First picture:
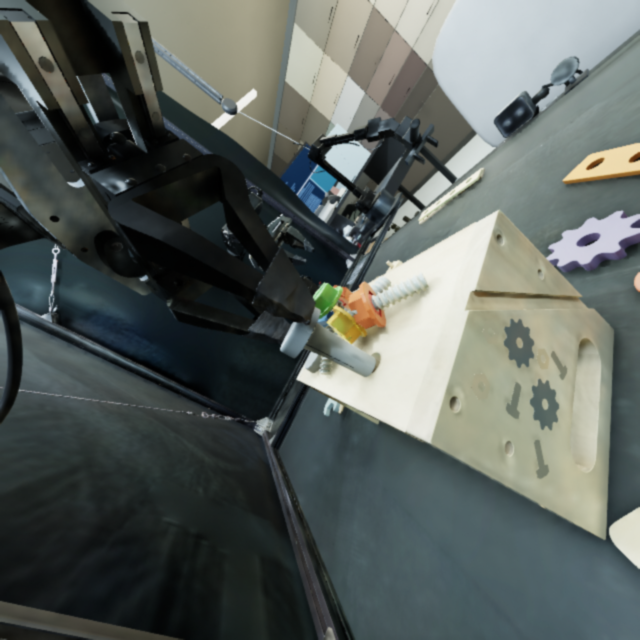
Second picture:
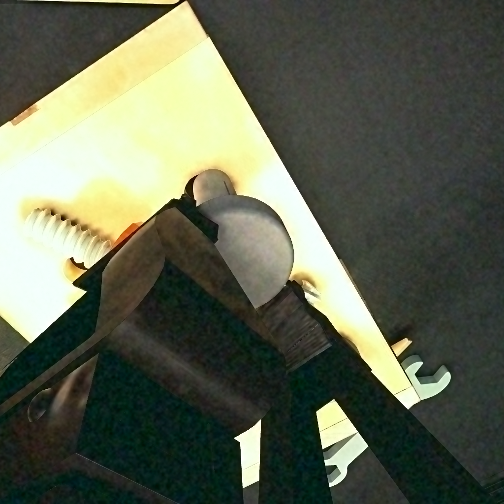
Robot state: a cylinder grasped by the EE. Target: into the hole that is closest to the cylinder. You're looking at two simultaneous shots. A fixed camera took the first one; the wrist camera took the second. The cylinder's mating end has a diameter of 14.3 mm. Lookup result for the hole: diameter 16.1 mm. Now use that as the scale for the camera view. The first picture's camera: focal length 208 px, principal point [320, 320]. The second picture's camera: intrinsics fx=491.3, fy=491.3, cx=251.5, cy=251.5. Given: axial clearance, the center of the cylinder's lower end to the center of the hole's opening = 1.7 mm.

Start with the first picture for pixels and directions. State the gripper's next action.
Swing the cylinder's rear end 3° toward the top of the picture and 3° nearer to the camera, pivoting on its leading end. Move the cylinder 3.1 mm toward the top of the picture and 2.7 mm further from the camera. Then guide it straight in.
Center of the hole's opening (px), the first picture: [371, 363]
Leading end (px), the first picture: [369, 367]
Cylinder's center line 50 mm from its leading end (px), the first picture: [300, 329]
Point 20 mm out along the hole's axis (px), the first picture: [347, 347]
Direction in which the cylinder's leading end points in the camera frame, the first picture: [0.86, 0.48, 0.17]
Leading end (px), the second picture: [212, 187]
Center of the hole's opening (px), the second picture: [206, 194]
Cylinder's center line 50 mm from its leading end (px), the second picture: [233, 256]
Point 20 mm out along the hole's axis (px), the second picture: [208, 216]
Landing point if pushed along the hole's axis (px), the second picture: [212, 185]
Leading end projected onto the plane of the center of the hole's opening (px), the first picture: [371, 368]
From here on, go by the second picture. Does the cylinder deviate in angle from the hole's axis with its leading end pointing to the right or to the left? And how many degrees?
Left, 4°
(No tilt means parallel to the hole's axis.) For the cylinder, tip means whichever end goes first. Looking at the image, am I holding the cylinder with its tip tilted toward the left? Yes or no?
Yes
